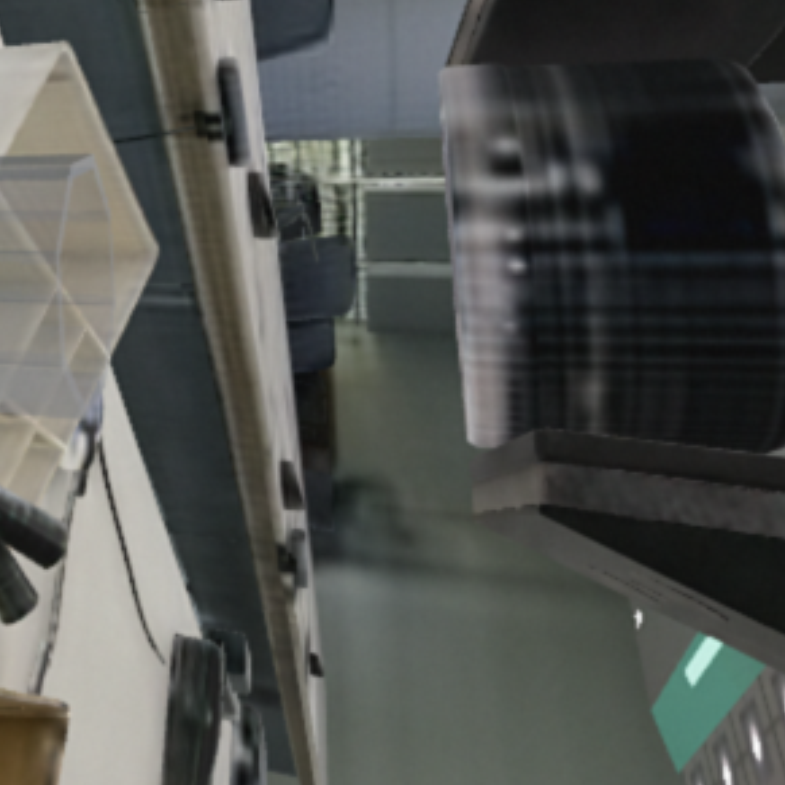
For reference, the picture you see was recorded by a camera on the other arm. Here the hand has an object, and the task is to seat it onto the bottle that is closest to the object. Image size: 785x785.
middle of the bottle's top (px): x=89, y=281
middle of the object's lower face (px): x=452, y=252
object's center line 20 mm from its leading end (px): x=748, y=251
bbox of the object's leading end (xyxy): [438, 68, 468, 444]
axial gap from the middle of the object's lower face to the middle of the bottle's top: 32.0 mm
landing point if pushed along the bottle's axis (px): x=83, y=247
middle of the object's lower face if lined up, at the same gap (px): x=452, y=290
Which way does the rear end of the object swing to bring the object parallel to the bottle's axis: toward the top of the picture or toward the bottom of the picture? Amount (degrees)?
down, 1°
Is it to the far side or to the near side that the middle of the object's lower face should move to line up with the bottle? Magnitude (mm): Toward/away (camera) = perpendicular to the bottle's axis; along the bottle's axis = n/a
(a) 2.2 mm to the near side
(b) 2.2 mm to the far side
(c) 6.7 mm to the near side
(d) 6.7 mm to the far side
b
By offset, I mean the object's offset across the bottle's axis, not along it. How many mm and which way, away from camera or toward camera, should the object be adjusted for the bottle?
2.2 mm away from the camera.
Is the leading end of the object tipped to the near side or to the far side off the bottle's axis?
far side
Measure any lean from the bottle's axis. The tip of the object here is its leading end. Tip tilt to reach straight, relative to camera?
5° toward the camera.
